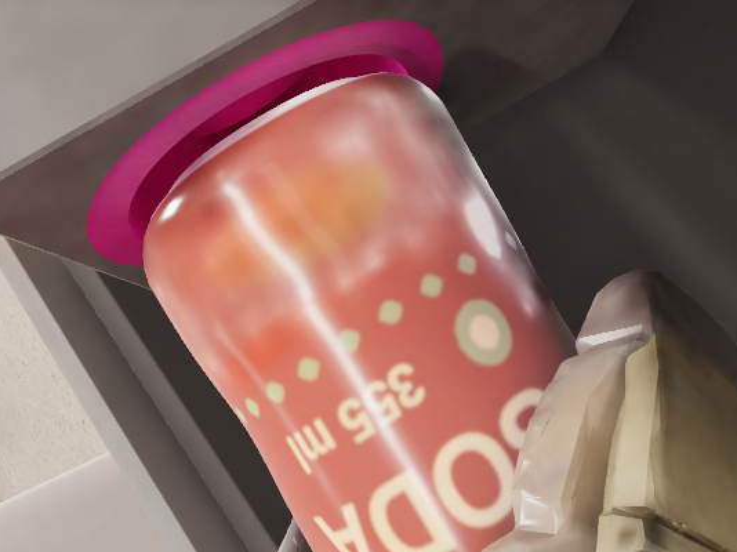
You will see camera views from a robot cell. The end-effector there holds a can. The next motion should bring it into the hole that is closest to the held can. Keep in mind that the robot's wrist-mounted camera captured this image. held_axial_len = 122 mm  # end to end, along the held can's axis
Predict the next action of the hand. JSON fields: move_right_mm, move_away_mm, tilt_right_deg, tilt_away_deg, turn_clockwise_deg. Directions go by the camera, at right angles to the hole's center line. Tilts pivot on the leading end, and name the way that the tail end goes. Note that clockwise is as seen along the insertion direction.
{"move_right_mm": -0.3, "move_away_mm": 10.6, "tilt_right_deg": -1, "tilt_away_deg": 0, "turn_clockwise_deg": 0}

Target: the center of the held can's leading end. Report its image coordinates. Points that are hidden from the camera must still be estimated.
[277, 163]

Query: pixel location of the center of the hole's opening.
[276, 164]

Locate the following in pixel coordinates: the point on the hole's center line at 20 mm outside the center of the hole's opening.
[321, 243]

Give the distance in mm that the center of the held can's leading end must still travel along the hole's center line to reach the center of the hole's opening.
4 mm
